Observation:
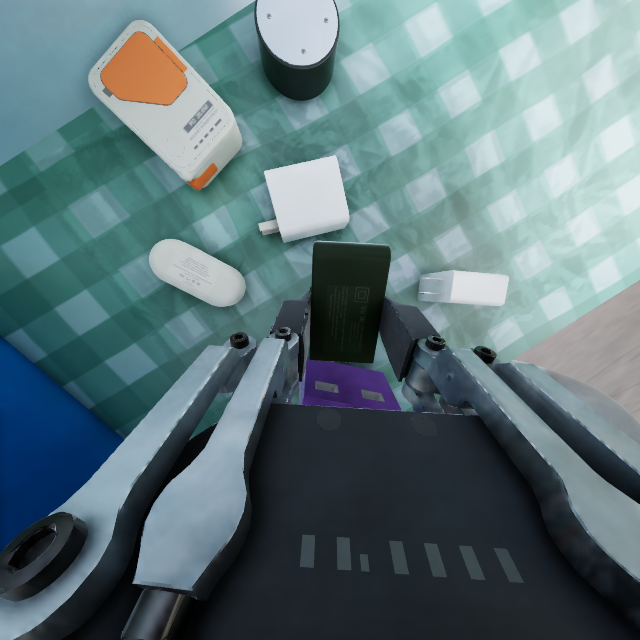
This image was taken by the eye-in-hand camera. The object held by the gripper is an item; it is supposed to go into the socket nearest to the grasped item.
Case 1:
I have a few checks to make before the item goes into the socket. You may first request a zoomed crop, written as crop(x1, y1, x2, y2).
crop(290, 290, 430, 430)
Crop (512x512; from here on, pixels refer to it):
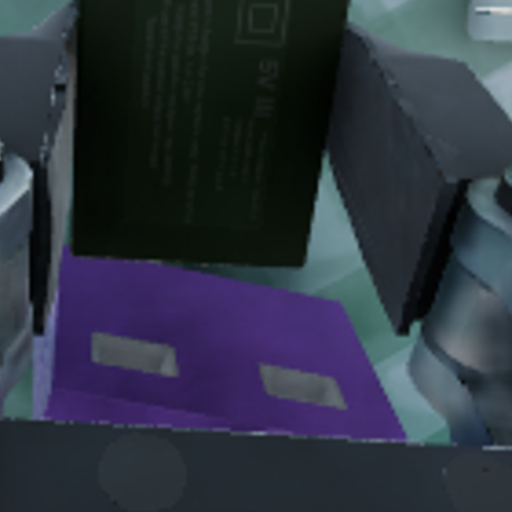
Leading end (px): (169, 256)
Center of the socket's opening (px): (134, 353)
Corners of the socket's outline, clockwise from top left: (97, 333), (168, 347), (172, 374), (97, 360)
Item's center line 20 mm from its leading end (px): (178, 165)
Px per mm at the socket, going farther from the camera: 3.2
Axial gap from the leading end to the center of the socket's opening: 24.3 mm
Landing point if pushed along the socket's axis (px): (136, 350)
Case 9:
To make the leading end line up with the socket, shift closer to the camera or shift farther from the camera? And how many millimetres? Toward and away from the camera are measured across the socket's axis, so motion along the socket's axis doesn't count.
1.2 mm closer
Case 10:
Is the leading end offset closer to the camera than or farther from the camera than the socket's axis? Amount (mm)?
1.2 mm farther
